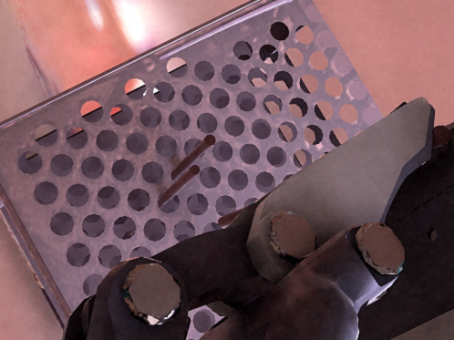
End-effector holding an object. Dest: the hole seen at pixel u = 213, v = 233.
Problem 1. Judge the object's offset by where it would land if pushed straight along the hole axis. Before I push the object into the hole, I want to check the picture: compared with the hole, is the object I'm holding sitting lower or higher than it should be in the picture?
higher
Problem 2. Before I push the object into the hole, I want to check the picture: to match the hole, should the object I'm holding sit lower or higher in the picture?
lower
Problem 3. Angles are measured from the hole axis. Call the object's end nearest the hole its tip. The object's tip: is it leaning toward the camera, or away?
toward
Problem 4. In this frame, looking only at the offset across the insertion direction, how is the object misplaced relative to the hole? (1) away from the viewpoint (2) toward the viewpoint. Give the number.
2
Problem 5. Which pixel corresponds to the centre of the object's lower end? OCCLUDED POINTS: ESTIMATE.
(222, 222)
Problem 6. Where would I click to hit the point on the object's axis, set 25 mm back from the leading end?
(251, 210)
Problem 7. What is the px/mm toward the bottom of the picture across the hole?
2.8
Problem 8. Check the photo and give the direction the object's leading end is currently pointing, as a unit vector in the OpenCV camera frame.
[-0.31, 0.27, 0.91]
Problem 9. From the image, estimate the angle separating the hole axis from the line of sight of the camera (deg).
18
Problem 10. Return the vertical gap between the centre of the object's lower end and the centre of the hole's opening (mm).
29.3
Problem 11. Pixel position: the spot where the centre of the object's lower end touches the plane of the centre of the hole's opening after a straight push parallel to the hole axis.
(197, 231)
